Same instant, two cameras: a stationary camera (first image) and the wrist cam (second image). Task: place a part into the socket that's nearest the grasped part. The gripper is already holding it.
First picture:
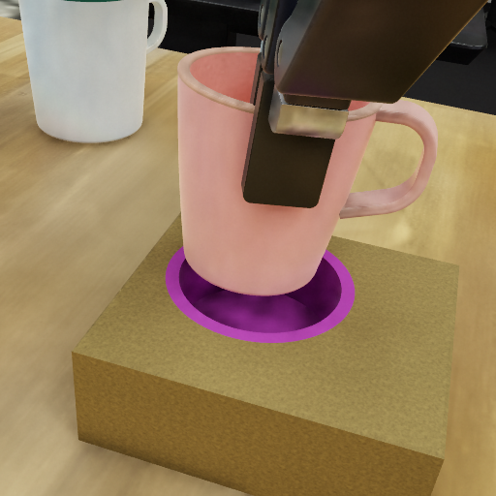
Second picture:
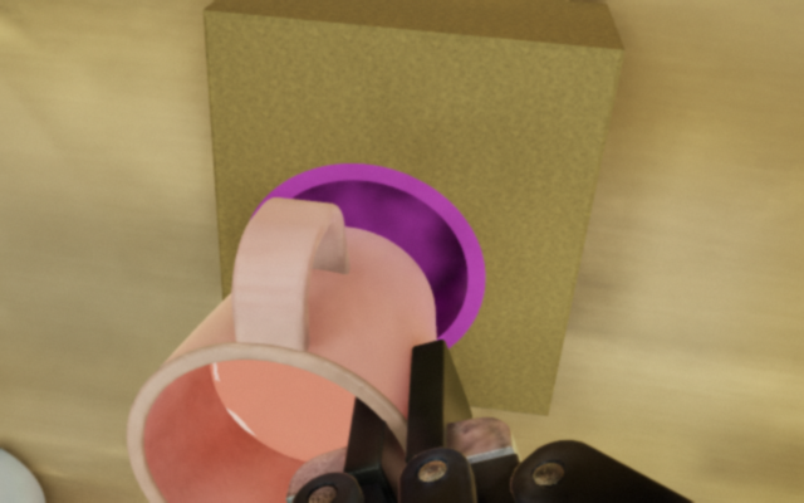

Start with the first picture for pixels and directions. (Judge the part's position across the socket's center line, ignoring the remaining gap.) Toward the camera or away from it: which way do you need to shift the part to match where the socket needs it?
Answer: Toward
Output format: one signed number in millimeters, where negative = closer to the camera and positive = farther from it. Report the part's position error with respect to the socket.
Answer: 3.3
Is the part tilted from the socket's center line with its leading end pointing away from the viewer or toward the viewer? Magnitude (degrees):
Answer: toward, 3°
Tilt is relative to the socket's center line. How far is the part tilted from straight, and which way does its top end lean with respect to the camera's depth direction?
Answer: 3 degrees, top end away from the camera
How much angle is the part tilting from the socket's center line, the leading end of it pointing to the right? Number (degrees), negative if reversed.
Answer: -3
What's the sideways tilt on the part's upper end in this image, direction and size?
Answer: Right, 3°
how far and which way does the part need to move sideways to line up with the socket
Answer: 4.5 mm right
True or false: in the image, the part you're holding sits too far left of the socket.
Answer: True
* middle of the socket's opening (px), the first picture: (260, 278)
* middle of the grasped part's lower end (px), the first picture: (249, 259)
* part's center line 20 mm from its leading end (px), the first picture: (258, 210)
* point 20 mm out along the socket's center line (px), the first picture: (266, 231)
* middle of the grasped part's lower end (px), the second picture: (349, 301)
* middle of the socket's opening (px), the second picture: (361, 275)
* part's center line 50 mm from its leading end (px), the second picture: (297, 423)
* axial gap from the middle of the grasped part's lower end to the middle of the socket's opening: 5.6 mm
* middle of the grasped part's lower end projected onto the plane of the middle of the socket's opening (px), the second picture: (353, 290)
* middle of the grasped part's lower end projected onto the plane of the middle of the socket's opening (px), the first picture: (248, 271)
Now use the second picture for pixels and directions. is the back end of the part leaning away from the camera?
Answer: no
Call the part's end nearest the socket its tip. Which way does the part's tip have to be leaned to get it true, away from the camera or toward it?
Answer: Toward
